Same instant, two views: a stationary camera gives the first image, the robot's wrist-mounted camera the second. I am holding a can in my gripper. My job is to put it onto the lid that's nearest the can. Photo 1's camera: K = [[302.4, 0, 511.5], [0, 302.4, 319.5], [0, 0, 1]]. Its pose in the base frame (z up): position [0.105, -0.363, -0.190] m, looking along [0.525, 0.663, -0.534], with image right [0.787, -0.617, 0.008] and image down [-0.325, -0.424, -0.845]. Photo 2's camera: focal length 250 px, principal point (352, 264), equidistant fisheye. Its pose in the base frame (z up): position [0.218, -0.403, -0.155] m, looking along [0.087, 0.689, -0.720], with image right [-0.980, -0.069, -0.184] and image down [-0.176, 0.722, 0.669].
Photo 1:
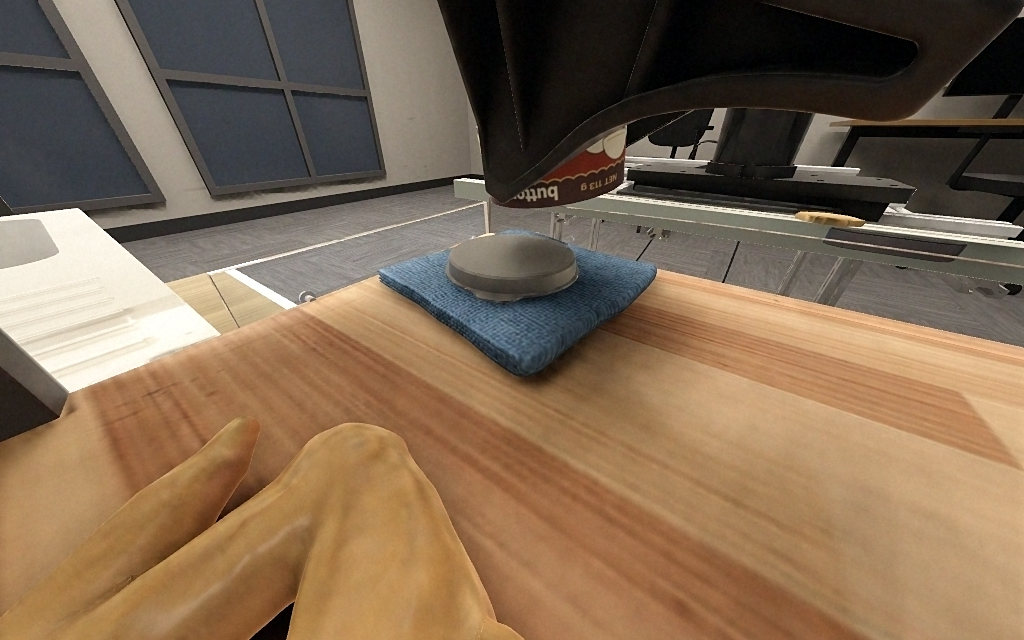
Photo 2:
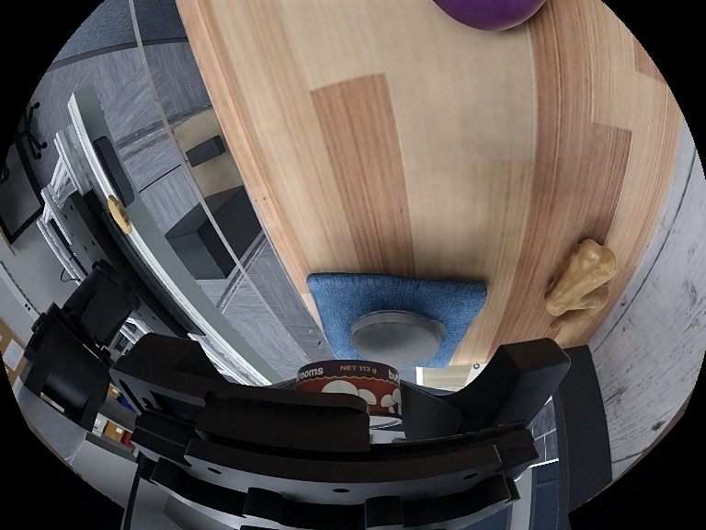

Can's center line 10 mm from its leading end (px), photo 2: (347, 392)
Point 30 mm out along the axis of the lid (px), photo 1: (512, 186)
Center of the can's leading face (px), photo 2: (348, 378)

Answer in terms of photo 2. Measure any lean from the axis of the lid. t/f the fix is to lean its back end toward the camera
true

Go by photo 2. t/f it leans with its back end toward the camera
false
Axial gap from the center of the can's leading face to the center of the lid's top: 28 mm

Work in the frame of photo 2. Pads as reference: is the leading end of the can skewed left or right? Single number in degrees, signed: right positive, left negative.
0
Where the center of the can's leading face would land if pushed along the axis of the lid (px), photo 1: (550, 240)
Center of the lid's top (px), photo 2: (394, 347)
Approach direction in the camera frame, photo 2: [0.18, -0.67, 0.72]
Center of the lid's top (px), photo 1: (512, 251)
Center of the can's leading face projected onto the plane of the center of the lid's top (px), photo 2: (355, 342)
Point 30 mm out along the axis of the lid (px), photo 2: (389, 387)

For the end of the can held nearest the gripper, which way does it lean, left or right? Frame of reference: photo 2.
right

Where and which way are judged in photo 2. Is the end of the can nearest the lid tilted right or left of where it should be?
left
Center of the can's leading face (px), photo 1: (554, 185)

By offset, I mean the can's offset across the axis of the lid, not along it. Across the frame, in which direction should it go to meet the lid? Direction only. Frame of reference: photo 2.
right

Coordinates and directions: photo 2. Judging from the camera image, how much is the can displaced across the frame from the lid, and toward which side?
27 mm toward the left
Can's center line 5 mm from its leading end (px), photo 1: (553, 174)

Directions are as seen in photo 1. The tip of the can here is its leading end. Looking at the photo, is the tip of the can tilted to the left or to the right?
To the right.

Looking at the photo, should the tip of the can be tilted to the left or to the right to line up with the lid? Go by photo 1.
To the left.
